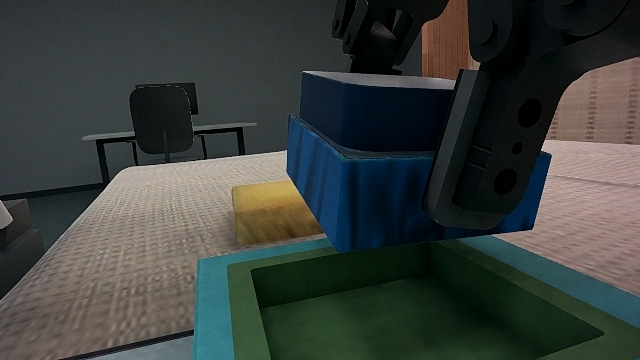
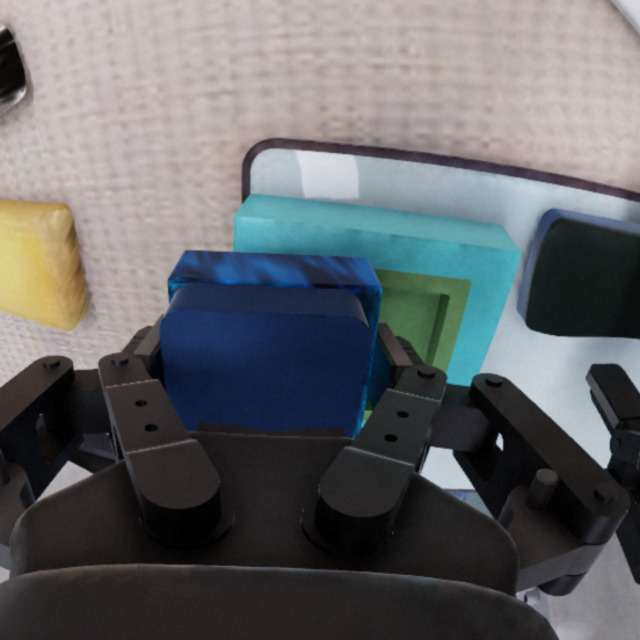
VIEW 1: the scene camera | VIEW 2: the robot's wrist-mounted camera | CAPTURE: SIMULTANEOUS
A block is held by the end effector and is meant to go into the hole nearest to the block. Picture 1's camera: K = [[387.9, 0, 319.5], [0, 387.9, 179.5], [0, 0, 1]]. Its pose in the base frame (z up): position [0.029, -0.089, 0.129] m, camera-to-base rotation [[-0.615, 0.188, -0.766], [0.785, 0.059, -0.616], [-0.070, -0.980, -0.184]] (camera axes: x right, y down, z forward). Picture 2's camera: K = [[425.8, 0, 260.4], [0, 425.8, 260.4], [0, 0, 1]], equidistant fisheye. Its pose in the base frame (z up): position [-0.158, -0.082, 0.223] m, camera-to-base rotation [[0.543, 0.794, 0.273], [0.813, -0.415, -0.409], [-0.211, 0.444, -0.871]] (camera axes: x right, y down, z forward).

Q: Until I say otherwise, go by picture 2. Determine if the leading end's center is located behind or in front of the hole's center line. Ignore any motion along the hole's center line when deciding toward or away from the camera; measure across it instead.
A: In front
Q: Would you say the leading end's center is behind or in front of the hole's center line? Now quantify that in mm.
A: In front, 17.7 mm
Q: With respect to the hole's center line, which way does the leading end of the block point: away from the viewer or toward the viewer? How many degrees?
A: Away, 6 degrees
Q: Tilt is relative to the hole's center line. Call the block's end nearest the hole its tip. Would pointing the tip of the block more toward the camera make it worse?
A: No
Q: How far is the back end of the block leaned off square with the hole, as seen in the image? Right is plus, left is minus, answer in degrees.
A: 9°
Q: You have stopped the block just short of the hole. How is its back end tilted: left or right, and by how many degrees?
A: Right, 9°
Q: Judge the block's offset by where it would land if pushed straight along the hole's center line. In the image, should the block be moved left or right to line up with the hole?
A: Right
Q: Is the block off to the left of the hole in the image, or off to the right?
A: It's off to the left.
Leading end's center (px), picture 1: x=392, y=198
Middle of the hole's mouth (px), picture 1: x=388, y=297
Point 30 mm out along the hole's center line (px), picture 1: x=384, y=187
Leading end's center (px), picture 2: x=275, y=333
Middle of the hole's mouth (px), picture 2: x=356, y=353
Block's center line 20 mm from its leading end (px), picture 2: x=274, y=364
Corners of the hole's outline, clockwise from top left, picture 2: x=279, y=273, x=456, y=295, x=416, y=415, x=271, y=397
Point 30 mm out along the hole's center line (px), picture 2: x=353, y=403
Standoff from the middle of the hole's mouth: 17.7 mm
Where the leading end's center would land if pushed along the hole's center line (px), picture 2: x=283, y=307
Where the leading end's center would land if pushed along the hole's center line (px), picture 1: x=393, y=246
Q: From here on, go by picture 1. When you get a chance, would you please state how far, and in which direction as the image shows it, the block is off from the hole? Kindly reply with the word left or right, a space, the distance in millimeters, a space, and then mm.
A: right 2.1 mm
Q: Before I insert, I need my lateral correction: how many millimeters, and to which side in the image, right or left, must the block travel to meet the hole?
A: 2.1 mm, left
